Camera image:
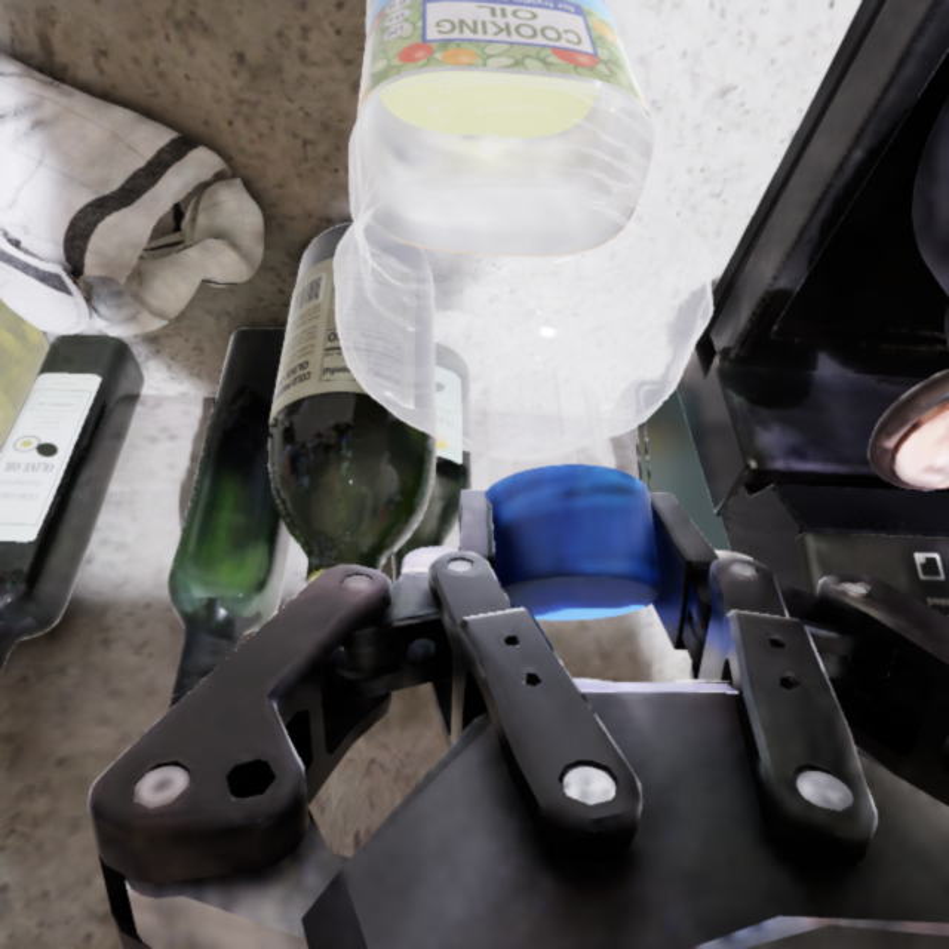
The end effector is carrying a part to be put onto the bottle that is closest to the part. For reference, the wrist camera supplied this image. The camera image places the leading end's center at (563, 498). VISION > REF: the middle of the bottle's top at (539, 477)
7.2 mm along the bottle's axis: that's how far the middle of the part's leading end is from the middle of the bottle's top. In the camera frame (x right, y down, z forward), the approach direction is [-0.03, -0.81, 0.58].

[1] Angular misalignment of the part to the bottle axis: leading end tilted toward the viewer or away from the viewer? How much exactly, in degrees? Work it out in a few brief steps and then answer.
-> If it were straight, the part would be seen about 57° from end-on
It's seen about 67° from end-on
Its back end leans 67 - 57 = 10° away from the viewer, so its leading end points toward the viewer
=> toward, 10°
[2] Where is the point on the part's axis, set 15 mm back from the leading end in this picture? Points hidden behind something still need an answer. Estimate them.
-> (567, 555)
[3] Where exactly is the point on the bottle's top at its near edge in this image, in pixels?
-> (533, 433)
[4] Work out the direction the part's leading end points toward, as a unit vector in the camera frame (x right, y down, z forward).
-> [0.00, -0.90, 0.43]
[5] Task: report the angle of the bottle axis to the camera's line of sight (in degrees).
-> 55°
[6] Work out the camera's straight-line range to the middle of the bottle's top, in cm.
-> 17.5 cm
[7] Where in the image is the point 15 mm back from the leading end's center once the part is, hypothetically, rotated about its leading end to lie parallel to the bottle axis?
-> (570, 550)
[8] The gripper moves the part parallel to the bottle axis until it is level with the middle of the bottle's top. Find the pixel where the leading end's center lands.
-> (560, 475)
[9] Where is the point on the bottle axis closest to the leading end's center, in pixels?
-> (542, 500)
